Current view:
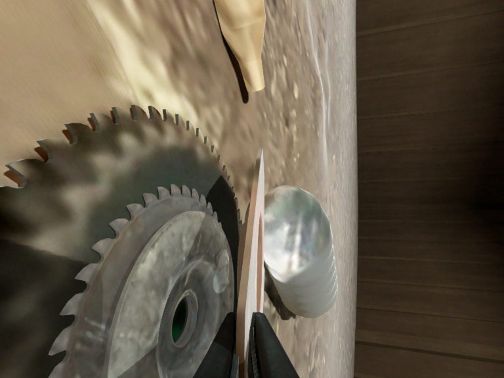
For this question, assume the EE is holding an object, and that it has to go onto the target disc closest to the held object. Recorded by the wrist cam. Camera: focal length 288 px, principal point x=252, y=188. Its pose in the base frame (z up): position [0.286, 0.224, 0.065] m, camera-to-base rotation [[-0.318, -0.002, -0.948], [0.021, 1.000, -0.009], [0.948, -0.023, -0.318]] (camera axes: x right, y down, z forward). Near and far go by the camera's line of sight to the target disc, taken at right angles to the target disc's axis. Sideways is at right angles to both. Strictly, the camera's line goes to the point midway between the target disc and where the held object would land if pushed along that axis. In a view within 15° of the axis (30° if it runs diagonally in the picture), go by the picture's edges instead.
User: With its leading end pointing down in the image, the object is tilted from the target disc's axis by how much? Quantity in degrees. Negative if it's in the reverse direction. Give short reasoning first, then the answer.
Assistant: Leading end at x=242, y=263
10 mm back along its center line: x=263, y=264
If it were straight, that would be at x=262, y=265
The difference has a component of 1.1 px up in the image
At about 2.2 px/mm, that's 1.1 / 2.2 = 0.5 mm
Its rear end leans asin(0.5 / 10) = 3° that way, so its leading end points down in the image
Answer: +3

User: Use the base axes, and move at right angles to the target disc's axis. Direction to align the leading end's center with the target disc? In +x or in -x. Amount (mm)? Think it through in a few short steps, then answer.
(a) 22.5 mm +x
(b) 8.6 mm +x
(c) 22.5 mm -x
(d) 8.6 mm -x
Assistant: Move down in the image ≈ 23.5 mm, along [0.34, 0.94, 0.00]
Move away from the camera ≈ -15.4 mm, along [-0.94, 0.34, 0.00]
x: 23.5 × 0.34 + -15.4 × -0.94 = 22.5 mm
Answer: a

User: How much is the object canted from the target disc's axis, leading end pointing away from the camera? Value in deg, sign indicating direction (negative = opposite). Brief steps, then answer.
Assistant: If it were straight, the object would be seen about 70° from end-on
It's seen about 84° from end-on
Its rear end leans 84 - 70 = 14° away from the camera, so its leading end points toward the camera
Answer: -14

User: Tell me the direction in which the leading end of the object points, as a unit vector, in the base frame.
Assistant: [0.24, -0.04, -0.97]

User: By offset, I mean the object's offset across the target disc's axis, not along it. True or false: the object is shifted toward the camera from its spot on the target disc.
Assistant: False

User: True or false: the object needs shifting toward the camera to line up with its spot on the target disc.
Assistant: True

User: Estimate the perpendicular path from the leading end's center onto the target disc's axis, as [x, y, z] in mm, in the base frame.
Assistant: [22.5, 16.8, 0.0]
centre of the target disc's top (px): x=195, y=315
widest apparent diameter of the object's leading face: 89 px
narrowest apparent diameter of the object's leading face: 9 px
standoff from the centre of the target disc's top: 12.9 mm
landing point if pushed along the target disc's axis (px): x=217, y=262
